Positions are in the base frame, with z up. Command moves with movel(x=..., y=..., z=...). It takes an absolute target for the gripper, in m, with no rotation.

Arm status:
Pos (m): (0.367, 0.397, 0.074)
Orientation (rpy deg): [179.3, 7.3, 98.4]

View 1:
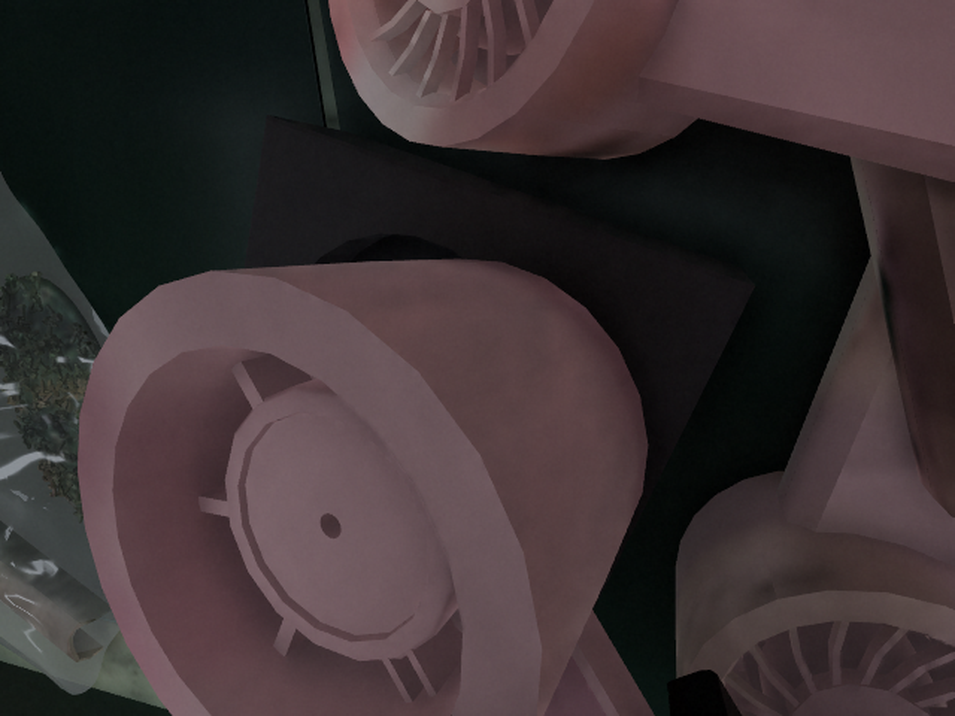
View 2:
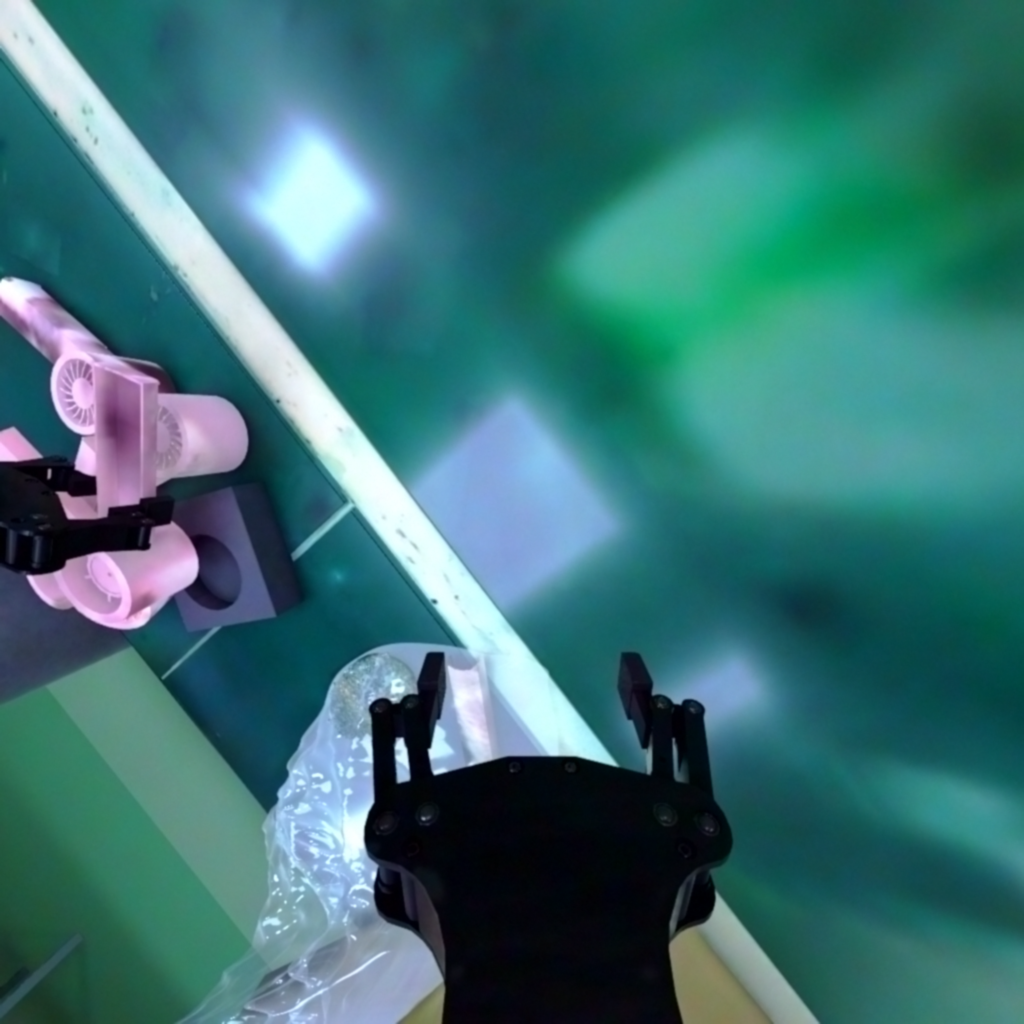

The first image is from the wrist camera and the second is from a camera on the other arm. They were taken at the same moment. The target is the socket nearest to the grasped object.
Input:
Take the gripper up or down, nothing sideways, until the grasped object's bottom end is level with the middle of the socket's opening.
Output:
movel(x=0.367, y=0.397, z=0.053)
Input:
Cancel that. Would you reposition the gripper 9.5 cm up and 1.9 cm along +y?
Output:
movel(x=0.367, y=0.416, z=0.169)
